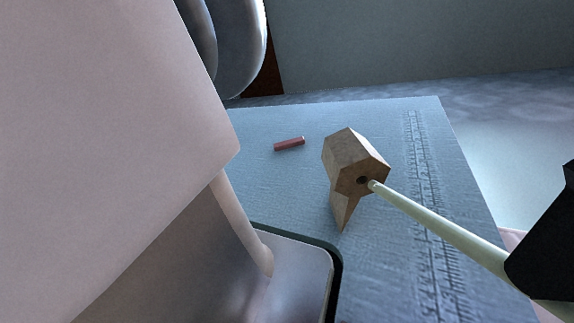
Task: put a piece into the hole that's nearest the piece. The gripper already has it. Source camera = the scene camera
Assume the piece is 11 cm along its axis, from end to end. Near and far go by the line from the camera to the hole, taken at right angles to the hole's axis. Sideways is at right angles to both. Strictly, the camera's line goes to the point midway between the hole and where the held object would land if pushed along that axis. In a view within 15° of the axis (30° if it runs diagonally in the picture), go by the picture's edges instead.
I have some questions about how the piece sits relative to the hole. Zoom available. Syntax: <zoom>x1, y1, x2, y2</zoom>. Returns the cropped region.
<zoom>330, 160, 430, 260</zoom>
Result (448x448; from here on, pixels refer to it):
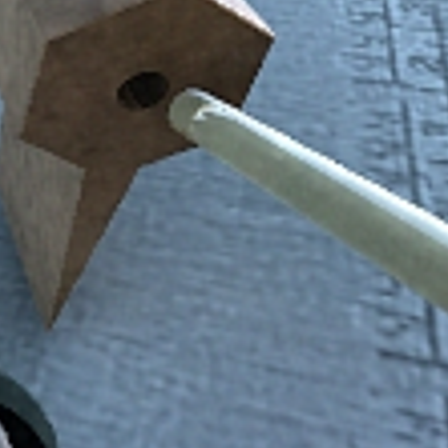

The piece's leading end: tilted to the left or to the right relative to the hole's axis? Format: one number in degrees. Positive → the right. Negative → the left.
-13

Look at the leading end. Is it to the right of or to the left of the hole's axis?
right

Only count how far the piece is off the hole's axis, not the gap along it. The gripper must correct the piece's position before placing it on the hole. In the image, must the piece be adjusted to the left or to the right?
To the left

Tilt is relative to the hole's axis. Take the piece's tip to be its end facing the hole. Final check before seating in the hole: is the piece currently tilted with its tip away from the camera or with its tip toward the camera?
It is tilted with its tip 23° away from the camera.

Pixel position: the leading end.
(192, 112)

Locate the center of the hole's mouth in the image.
(142, 91)

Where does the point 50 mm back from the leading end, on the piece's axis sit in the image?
(444, 265)

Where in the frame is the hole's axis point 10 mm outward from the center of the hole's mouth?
(168, 133)

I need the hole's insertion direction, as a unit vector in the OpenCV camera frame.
[-0.07, -0.59, 0.81]

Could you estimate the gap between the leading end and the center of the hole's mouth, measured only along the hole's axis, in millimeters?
8 mm

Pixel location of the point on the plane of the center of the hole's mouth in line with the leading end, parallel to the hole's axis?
(169, 78)

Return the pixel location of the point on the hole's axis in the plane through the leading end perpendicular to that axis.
(163, 125)
